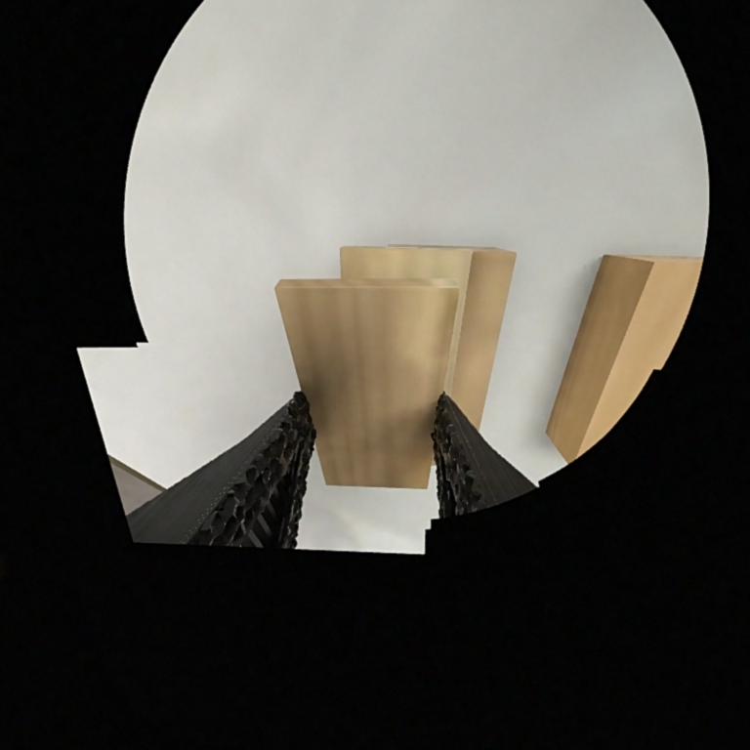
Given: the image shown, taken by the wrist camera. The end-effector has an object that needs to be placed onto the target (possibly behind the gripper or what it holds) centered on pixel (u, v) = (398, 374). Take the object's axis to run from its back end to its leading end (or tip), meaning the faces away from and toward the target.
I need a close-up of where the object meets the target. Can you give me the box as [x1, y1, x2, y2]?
[130, 230, 550, 650]
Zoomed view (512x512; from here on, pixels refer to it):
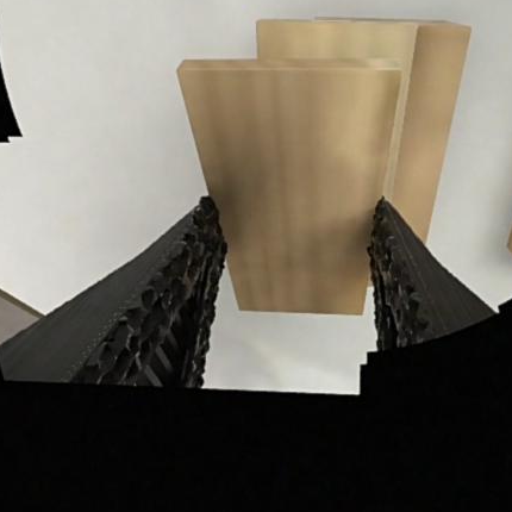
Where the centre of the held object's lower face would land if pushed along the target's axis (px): (300, 183)
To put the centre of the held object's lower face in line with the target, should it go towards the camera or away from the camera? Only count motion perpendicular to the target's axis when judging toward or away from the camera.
Towards
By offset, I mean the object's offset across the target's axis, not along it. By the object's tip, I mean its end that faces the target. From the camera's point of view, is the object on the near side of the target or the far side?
The far side.
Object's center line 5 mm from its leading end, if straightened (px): (295, 222)
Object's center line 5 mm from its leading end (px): (295, 225)
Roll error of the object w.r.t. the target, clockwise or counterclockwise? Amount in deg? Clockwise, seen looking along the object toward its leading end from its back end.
Counterclockwise, 2°
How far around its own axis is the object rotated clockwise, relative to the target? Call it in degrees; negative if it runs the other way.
-2
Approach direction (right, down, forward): [0.06, -0.44, 0.90]
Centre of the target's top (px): (327, 175)
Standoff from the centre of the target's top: 20.0 mm
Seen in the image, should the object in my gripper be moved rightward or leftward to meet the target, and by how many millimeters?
Rightward, 9.3 mm
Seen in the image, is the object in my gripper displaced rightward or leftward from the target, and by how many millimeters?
Leftward, 9.3 mm
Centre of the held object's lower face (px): (296, 213)
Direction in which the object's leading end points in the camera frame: [0.06, -0.66, 0.75]
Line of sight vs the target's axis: 26°
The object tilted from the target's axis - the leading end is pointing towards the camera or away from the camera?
Towards
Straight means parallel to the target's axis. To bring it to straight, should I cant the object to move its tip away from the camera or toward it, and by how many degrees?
Tip away from the camera, 15°
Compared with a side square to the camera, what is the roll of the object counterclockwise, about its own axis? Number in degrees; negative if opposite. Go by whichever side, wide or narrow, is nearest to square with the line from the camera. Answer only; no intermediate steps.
5
